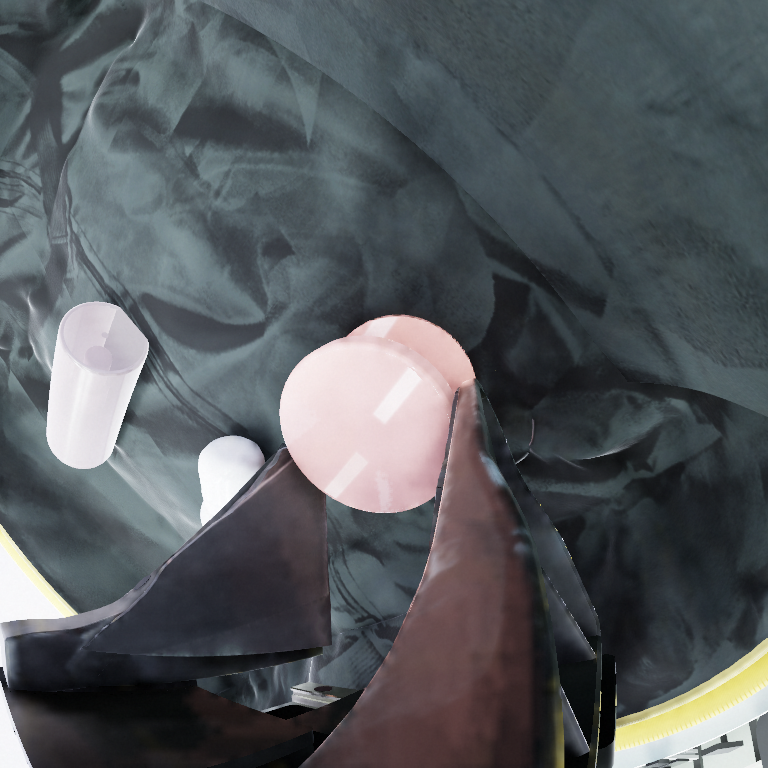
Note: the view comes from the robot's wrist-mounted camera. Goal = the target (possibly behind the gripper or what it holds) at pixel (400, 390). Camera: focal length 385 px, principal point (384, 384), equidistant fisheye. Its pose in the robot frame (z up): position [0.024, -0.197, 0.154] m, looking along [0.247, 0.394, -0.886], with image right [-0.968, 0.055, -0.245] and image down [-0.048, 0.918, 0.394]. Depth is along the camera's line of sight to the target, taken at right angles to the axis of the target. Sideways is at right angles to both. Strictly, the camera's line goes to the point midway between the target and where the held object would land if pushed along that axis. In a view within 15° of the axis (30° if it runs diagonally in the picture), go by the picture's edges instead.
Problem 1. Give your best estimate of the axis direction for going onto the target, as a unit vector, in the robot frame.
[0.00, 0.00, -1.00]
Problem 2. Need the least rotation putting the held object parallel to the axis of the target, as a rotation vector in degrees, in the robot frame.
[-3, -4, 0]
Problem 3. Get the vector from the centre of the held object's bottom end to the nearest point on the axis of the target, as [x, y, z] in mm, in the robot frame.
[-3.1, 1.2, 0.0]
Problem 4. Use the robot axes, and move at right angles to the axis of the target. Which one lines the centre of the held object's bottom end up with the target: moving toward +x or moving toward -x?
-x
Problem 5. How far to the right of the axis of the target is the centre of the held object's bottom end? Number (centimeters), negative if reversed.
-0.33
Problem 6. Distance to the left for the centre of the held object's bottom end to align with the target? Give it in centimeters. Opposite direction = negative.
-0.33
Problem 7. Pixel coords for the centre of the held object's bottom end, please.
(370, 425)
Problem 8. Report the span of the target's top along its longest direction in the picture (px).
151 px
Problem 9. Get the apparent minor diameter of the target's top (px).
134 px
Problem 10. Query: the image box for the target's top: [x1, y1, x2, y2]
[329, 316, 475, 453]
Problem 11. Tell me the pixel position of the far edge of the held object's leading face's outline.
(338, 485)
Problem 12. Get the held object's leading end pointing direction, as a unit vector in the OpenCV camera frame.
[0.31, -0.34, 0.89]
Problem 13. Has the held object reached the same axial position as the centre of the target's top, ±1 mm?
no
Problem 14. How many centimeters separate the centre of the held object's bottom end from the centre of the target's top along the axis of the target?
2.96 cm
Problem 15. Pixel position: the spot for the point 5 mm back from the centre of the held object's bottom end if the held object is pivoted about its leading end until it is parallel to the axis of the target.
(366, 433)
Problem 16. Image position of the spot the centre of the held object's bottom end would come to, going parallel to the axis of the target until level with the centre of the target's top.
(392, 386)
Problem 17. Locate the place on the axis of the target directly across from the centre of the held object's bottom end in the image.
(380, 429)
